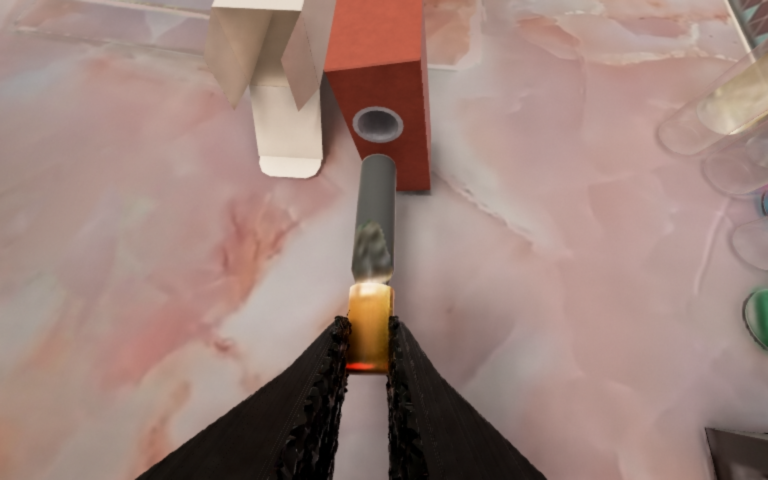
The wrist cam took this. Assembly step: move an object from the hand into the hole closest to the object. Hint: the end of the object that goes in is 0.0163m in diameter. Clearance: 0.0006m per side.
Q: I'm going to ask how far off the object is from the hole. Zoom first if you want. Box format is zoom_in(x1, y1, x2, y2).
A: zoom_in(280, 60, 550, 330)
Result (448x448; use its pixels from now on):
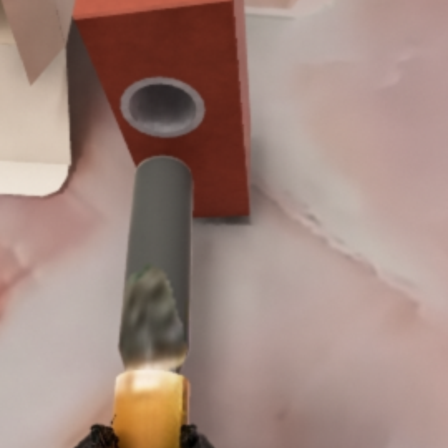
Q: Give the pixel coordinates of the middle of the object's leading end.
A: [163, 175]
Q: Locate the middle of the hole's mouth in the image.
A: [162, 109]
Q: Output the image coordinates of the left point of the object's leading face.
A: [134, 173]
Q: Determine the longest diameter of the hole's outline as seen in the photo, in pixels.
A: 69 px
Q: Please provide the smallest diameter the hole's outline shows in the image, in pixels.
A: 48 px
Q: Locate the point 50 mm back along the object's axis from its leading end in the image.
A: [153, 343]
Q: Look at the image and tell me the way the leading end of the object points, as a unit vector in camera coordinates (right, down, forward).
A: [0.04, -0.89, 0.46]
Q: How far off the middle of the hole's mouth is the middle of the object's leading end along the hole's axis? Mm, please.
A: 11.1 mm
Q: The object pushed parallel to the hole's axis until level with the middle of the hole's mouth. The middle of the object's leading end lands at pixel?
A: [166, 142]
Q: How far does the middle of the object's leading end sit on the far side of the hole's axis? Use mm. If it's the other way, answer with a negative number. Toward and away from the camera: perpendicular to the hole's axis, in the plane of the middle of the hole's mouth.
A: 13.0
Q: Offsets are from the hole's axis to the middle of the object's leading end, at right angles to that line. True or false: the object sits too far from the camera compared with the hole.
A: True
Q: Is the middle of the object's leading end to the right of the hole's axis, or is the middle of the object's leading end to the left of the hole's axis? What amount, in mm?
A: right, 1.8 mm
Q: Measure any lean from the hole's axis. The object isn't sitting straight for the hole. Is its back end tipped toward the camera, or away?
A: Toward
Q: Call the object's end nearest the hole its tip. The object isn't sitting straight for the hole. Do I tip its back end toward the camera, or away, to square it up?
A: Away
